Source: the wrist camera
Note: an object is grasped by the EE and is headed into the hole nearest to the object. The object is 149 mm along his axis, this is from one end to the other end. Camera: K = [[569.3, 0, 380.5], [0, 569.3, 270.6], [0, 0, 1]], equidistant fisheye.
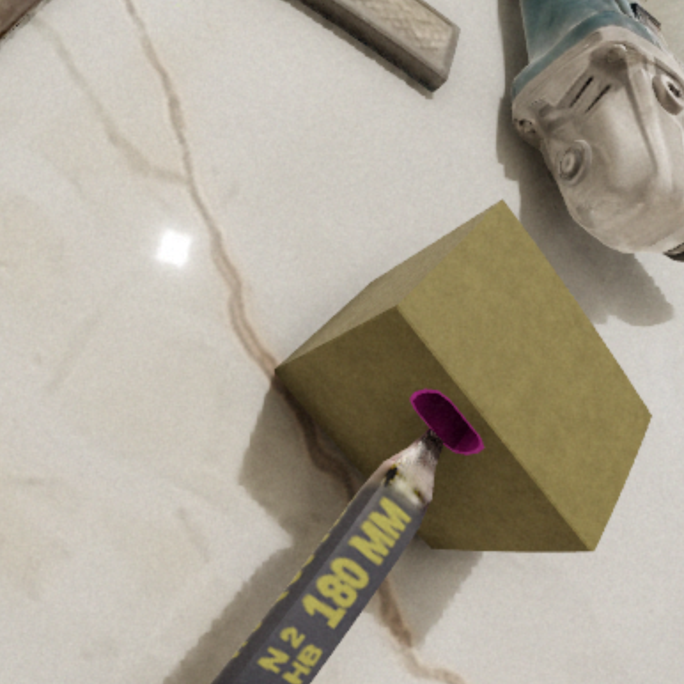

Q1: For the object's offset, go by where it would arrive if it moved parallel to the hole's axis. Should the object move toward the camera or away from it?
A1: toward
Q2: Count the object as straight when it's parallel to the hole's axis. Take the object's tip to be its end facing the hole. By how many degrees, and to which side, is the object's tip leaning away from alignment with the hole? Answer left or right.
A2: 4 degrees, left
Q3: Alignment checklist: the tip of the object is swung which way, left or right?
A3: left
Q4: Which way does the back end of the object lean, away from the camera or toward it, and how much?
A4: Away from the camera, 2 degrees.
